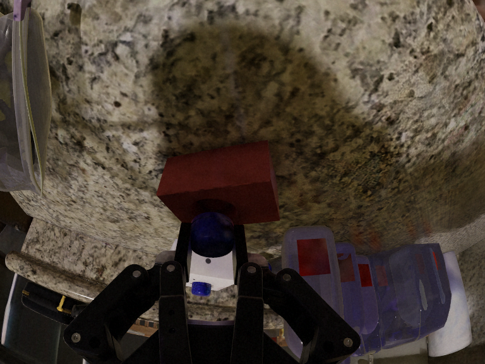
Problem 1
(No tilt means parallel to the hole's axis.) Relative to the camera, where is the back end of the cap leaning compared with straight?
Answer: Toward the camera

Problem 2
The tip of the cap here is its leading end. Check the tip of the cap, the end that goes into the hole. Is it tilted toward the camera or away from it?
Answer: Away from it

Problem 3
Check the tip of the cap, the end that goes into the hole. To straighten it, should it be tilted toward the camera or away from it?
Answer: Toward the camera

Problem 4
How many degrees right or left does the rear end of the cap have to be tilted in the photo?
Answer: 2.9° left.

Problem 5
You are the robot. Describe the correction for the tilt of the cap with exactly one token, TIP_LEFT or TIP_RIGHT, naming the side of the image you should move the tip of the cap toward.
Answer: TIP_RIGHT

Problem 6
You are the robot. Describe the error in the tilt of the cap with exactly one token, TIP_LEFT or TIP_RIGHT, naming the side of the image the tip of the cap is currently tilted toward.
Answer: TIP_LEFT

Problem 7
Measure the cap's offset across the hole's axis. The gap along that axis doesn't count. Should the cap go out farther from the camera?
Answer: No
